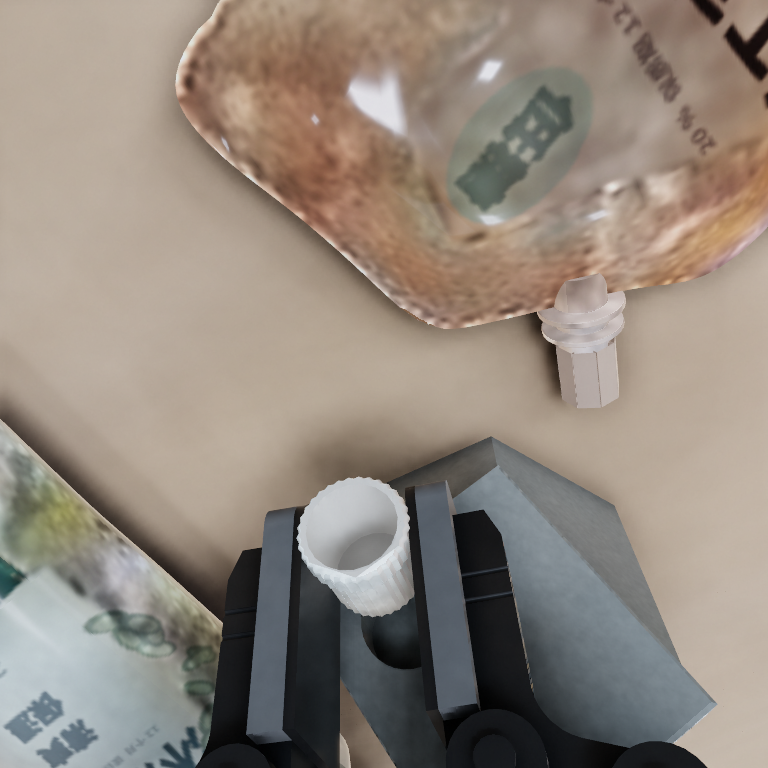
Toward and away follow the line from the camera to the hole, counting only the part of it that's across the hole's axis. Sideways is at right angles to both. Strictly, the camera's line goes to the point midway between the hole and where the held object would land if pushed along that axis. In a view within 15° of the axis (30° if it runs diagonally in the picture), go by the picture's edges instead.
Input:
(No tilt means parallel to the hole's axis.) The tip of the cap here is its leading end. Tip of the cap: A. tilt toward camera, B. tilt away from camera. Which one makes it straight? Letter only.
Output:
B
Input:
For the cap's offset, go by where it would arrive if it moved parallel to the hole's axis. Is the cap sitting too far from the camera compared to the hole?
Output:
Yes
